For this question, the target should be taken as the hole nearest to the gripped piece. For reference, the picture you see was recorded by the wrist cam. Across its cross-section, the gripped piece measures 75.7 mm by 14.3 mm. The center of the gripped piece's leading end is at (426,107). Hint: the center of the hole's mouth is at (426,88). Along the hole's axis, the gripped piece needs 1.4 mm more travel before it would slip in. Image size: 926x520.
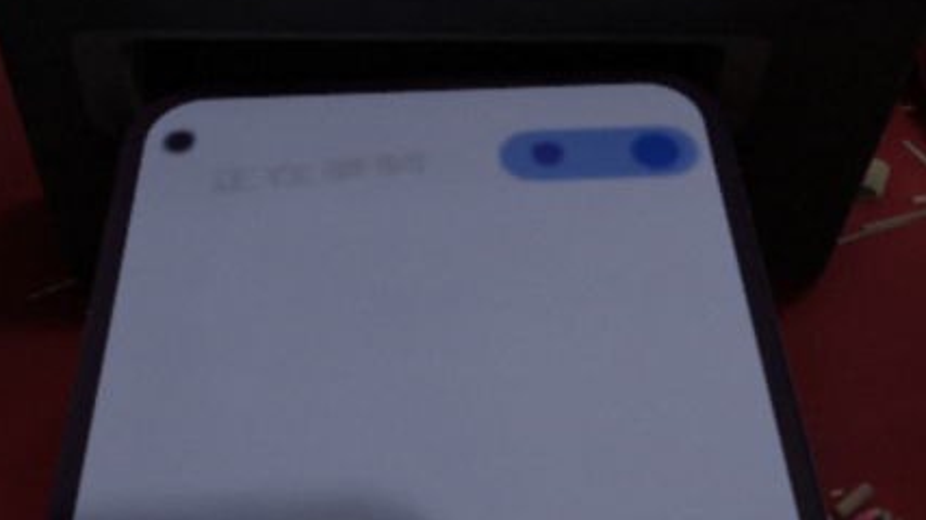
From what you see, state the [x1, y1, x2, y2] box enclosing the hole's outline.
[116, 38, 729, 133]
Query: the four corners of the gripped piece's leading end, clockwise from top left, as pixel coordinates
(168,81), (677,63), (666,132), (187,150)
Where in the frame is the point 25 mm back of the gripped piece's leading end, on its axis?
(430,256)
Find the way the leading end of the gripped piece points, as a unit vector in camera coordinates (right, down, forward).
[-0.05, -0.74, 0.68]
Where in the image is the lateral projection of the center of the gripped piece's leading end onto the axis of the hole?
(427,95)
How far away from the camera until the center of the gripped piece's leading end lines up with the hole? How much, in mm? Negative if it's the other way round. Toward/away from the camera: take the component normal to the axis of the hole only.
-2.2
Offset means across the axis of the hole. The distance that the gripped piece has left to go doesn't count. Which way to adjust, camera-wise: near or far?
Near.
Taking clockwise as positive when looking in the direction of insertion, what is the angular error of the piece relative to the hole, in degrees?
-4°
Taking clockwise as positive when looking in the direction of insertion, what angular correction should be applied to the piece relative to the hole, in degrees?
4°
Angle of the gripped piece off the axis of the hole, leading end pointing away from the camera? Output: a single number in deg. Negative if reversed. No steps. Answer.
-1
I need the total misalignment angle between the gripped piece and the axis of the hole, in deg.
1 degree
